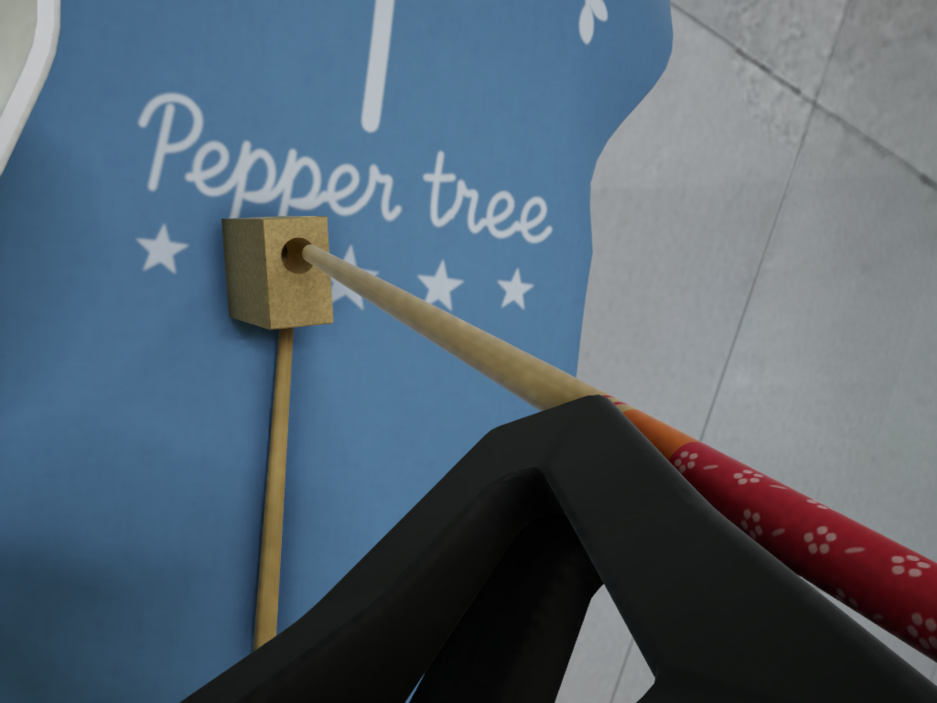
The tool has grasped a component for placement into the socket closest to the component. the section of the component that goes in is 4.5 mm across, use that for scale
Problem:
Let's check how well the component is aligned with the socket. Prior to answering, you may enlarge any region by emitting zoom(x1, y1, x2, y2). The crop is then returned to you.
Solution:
zoom(250, 210, 370, 330)
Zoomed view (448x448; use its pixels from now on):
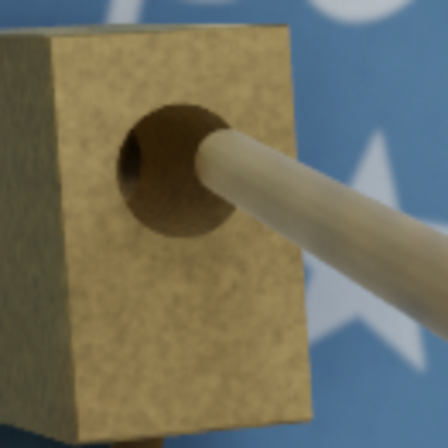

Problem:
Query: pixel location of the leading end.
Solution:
(225, 160)

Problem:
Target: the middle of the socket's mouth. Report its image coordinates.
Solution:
(182, 171)

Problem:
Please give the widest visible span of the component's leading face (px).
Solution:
65 px

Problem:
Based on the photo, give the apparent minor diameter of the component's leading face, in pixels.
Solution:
64 px

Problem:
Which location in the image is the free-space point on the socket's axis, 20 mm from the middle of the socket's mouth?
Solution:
(286, 181)

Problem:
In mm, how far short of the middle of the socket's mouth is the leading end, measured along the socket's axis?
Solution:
13.2 mm

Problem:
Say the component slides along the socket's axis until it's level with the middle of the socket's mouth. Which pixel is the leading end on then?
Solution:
(158, 154)

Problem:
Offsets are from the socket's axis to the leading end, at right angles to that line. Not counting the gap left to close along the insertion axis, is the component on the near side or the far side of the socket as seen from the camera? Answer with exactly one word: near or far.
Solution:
near

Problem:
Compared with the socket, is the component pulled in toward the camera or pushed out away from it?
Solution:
Pulled in

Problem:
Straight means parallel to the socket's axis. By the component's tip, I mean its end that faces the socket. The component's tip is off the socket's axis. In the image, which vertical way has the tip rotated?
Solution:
Up

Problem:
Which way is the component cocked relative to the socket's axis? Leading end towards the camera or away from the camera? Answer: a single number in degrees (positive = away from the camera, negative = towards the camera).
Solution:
6
